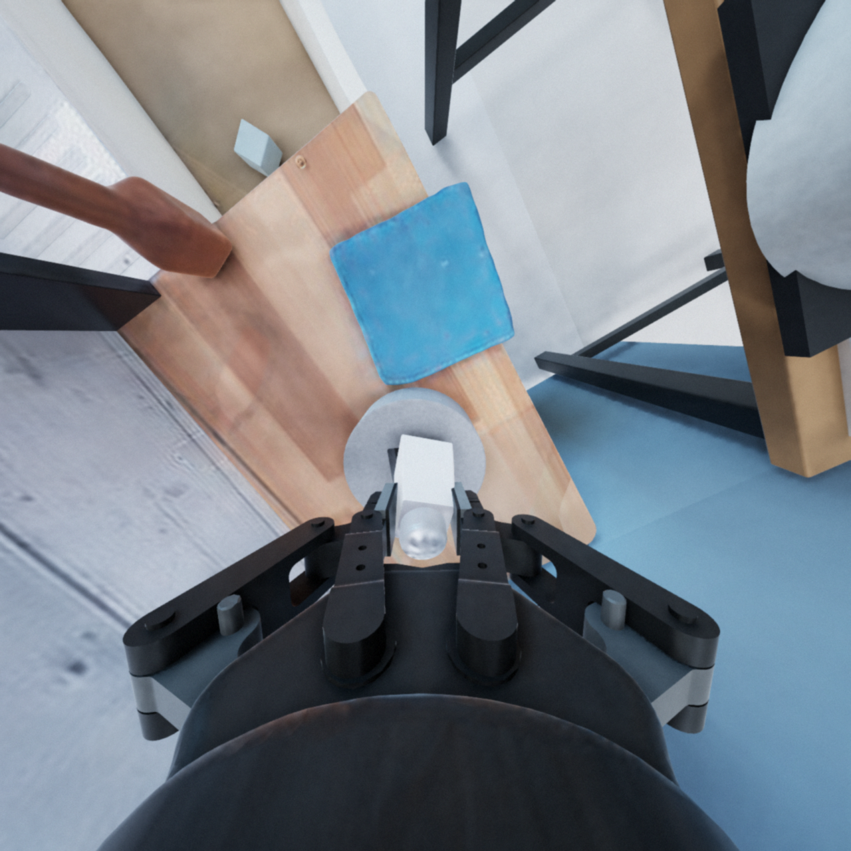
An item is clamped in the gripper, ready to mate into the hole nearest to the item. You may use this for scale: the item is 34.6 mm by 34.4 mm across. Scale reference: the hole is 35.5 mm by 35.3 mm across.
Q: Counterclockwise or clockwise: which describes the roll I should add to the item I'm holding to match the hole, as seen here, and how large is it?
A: Counterclockwise, 18°.

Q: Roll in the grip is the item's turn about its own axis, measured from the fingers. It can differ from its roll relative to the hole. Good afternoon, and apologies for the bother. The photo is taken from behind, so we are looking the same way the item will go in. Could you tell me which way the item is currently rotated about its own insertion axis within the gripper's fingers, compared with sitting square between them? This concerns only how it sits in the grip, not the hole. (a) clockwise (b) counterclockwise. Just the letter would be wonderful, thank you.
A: a

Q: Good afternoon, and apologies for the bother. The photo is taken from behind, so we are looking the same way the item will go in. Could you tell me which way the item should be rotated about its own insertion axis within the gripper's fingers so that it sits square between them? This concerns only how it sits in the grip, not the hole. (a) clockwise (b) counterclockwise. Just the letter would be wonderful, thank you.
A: b

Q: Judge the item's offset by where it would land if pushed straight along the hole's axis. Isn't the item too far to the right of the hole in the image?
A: Yes

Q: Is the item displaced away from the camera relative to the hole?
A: No

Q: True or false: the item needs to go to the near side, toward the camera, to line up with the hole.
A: False

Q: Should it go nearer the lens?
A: No

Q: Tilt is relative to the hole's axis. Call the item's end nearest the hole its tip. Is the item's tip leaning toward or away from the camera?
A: It's leaning toward the camera.
